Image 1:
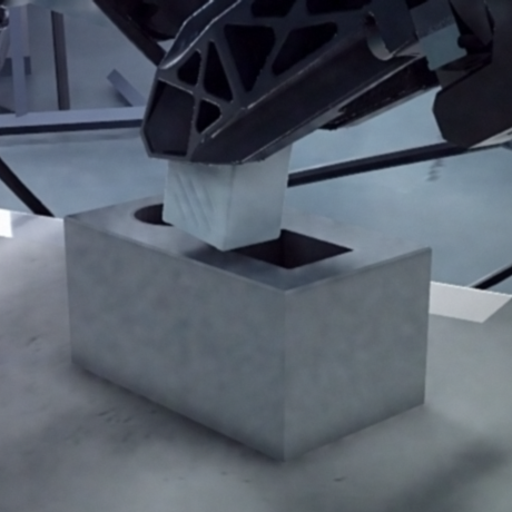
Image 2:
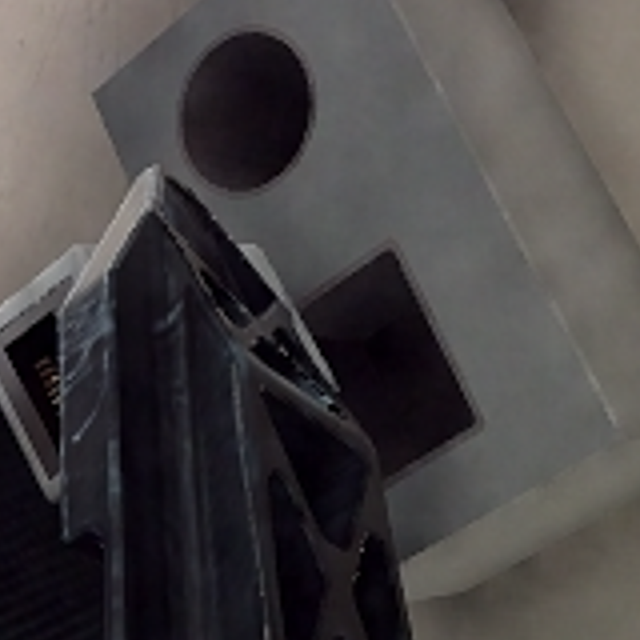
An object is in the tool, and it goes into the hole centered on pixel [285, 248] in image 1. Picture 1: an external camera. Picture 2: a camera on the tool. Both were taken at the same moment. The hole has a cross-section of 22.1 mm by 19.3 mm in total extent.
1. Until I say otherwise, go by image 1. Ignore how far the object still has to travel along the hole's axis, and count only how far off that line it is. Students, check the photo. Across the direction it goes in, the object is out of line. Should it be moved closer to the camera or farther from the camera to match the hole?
Farther

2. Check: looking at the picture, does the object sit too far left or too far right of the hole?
Too far left

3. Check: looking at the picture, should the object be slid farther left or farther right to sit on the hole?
Farther right

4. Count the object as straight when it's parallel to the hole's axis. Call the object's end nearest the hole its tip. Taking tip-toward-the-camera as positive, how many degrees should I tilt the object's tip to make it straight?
4 degrees

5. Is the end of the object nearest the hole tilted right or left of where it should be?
left

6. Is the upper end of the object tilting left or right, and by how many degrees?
Right, 7 degrees

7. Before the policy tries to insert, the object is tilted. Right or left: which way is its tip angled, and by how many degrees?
Left, 7 degrees
